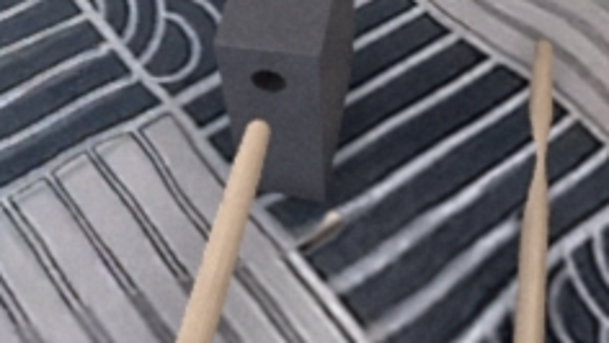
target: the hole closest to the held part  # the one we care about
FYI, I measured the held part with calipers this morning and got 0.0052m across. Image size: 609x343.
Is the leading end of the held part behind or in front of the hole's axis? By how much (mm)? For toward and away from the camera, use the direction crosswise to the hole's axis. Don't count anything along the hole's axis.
0.2 mm behind
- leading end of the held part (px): [260, 124]
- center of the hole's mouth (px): [268, 81]
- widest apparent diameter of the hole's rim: 37 px
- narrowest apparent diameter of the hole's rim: 21 px
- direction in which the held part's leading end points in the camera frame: [0.32, -0.78, 0.53]
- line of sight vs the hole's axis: 55 degrees
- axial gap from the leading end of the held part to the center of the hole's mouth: 9.2 mm
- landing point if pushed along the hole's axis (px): [271, 82]
